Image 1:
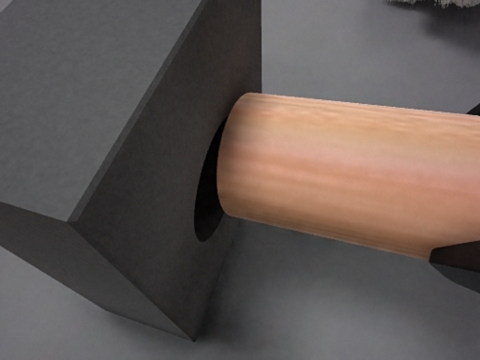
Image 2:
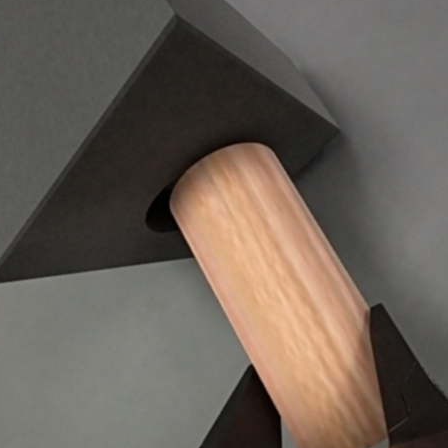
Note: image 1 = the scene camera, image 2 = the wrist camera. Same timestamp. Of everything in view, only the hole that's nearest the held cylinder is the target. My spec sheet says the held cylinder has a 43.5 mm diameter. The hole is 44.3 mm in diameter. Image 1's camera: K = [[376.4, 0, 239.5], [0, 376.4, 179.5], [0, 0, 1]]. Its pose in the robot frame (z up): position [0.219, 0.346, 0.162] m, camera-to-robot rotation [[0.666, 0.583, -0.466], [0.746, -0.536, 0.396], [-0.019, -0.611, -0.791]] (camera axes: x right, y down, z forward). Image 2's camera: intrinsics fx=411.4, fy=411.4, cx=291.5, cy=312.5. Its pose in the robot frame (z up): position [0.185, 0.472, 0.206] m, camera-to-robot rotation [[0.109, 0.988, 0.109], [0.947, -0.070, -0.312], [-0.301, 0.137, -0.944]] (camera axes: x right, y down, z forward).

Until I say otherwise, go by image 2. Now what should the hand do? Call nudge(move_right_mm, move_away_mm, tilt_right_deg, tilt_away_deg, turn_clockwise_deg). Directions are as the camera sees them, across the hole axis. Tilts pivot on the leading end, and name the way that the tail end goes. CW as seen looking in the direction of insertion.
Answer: nudge(-10.6, 4.6, 5, 7, 0)
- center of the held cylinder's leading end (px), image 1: (242, 155)
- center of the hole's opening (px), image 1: (220, 178)
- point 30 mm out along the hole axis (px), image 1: (307, 200)
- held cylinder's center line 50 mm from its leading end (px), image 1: (393, 180)
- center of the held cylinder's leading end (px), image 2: (224, 186)
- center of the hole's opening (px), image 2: (198, 197)
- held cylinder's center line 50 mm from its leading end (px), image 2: (290, 300)
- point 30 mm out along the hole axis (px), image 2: (241, 261)
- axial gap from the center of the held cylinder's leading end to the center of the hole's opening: 4.2 mm
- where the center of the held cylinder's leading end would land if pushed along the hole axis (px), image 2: (218, 177)
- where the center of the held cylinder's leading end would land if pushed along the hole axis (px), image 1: (231, 152)
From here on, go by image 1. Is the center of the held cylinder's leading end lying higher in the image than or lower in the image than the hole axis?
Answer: higher
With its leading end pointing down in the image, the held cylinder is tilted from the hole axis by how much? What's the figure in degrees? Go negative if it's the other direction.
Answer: +4
